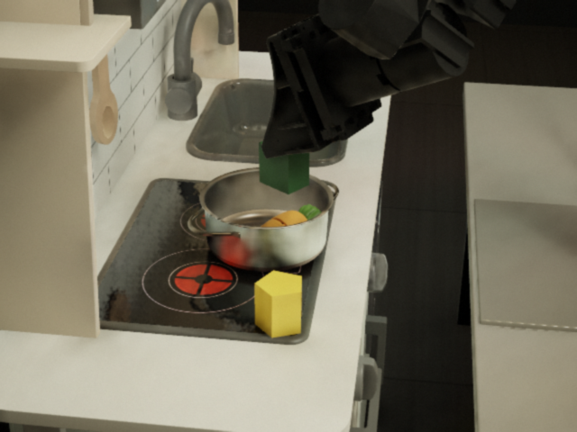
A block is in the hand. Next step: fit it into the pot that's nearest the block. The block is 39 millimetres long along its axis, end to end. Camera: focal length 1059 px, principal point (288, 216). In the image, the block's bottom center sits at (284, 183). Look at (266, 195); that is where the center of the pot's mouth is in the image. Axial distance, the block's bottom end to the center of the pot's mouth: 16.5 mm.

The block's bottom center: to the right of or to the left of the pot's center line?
right
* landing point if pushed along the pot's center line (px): (284, 199)
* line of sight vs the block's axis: 64 deg
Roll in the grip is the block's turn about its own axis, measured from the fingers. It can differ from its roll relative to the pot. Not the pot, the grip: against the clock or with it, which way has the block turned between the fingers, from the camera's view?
with
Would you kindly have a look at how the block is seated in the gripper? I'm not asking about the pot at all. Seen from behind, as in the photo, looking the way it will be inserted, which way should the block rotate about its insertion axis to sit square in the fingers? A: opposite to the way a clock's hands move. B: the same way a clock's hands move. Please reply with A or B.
A
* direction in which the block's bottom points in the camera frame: [0.01, 0.88, 0.47]
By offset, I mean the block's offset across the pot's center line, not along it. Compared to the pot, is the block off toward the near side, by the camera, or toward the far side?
Toward the near side, 7.4 mm.
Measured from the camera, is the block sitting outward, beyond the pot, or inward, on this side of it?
Inward
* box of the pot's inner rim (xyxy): [203, 168, 330, 226]
